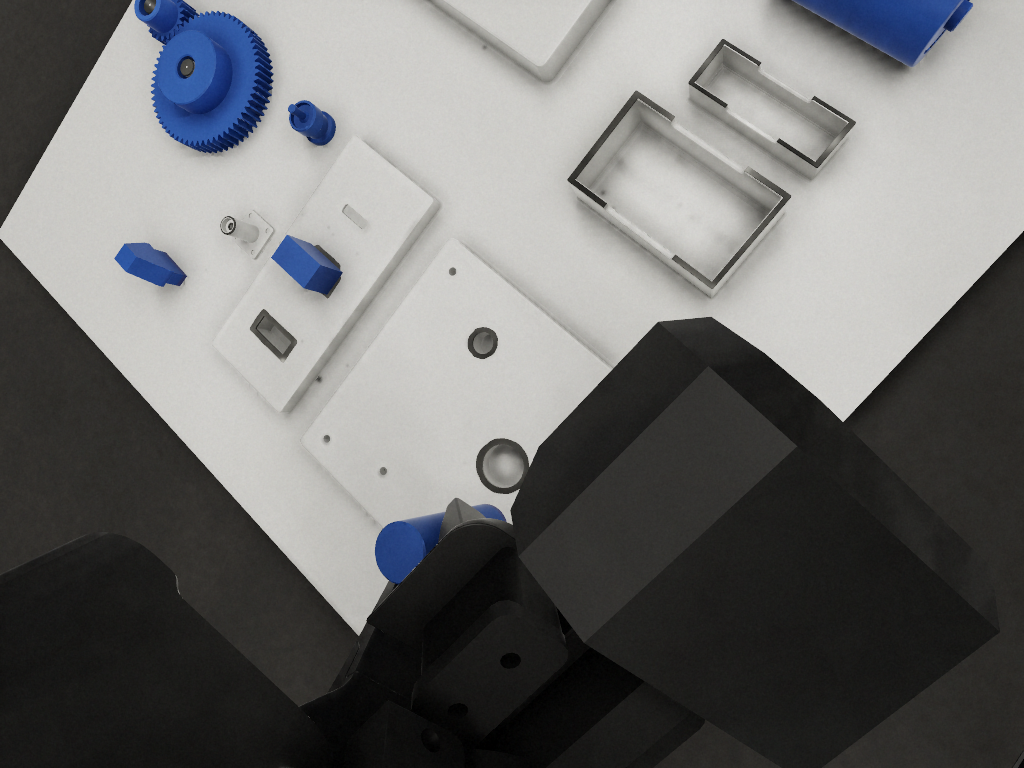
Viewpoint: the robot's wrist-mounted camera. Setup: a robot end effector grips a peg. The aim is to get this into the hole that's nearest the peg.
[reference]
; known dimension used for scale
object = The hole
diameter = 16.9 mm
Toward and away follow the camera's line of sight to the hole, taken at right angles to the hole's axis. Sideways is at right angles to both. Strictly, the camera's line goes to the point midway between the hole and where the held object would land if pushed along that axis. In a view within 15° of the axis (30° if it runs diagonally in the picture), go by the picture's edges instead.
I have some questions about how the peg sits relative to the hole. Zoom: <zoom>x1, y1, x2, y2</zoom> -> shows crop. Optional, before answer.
<zoom>360, 380, 600, 620</zoom>
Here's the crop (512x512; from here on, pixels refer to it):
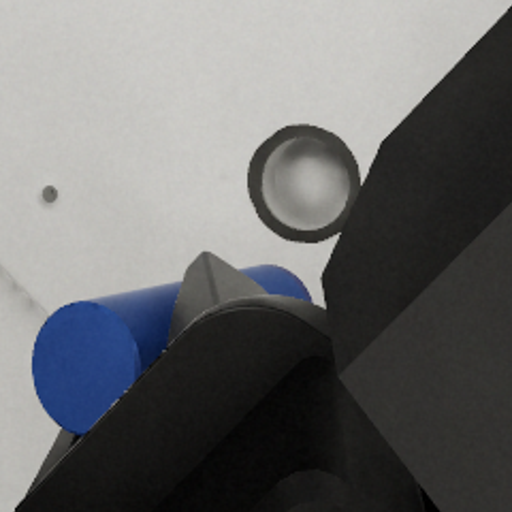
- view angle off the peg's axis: 29°
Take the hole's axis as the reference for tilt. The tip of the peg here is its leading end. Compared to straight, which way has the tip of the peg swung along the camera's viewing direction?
Toward the camera
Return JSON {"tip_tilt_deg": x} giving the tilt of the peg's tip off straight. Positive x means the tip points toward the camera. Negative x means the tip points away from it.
{"tip_tilt_deg": 5}
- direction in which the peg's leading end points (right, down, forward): [0.43, 0.08, 0.90]
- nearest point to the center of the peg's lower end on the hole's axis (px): (231, 208)
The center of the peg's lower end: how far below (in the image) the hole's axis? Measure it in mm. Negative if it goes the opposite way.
+17.6
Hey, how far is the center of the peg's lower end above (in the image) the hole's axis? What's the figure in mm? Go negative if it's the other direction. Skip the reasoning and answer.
-17.6
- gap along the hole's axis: 36.3 mm
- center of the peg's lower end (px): (270, 316)
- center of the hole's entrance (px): (304, 183)
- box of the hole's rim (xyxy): [261, 137, 349, 230]
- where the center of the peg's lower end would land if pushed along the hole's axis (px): (338, 275)
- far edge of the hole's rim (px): (264, 202)
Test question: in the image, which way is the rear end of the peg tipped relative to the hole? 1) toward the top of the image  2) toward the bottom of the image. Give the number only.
1
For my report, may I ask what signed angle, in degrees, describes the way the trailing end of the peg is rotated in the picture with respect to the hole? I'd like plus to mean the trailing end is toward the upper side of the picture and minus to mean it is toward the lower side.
+7°
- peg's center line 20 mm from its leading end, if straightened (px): (222, 345)
